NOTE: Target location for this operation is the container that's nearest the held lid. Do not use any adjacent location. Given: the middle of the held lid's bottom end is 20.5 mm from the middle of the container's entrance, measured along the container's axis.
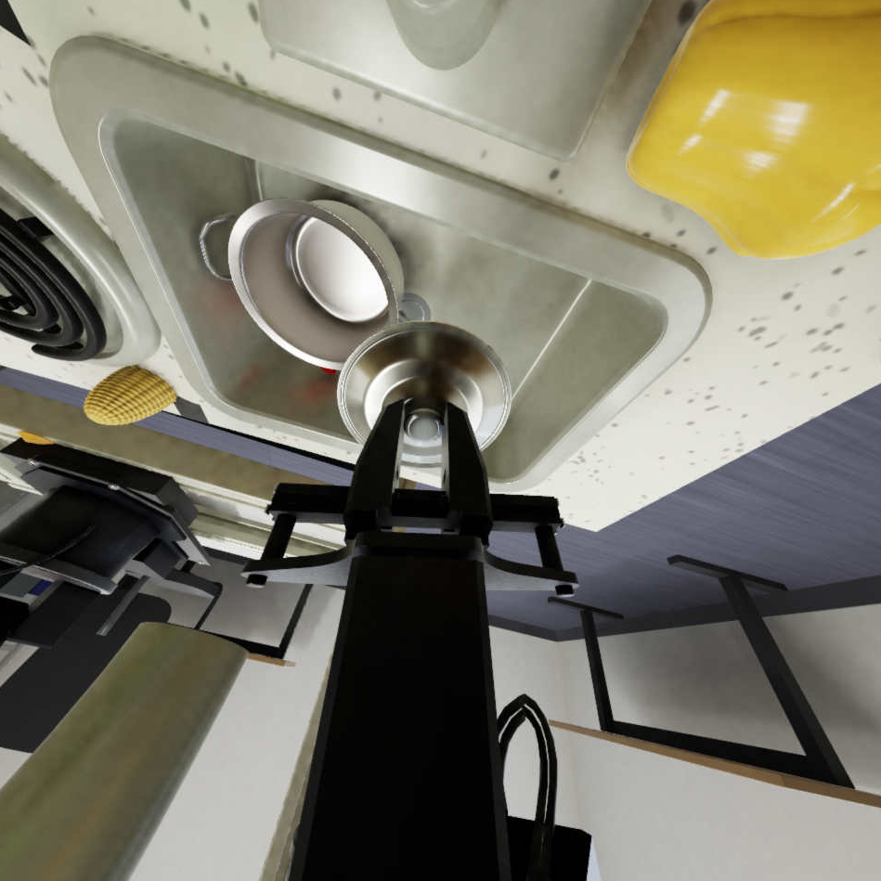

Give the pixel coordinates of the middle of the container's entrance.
[382, 370]
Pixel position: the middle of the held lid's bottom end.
[424, 405]
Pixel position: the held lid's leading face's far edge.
[401, 463]
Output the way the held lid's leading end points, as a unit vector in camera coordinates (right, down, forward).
[-0.01, -0.56, 0.83]
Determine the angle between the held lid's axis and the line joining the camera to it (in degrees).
34°
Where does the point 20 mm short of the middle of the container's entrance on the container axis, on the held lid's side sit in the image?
[371, 393]
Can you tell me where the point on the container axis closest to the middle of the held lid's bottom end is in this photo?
[371, 394]
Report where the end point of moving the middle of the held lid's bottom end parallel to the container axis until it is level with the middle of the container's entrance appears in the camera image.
[431, 380]
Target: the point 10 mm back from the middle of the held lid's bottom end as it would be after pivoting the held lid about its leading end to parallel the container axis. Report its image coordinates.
[421, 419]
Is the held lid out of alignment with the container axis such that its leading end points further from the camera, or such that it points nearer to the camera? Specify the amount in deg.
further, 13°
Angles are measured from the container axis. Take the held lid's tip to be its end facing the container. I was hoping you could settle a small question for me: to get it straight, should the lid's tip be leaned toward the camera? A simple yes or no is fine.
Yes
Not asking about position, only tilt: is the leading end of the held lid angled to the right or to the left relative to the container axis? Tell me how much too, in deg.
left, 5°
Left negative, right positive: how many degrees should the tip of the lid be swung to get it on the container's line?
5°
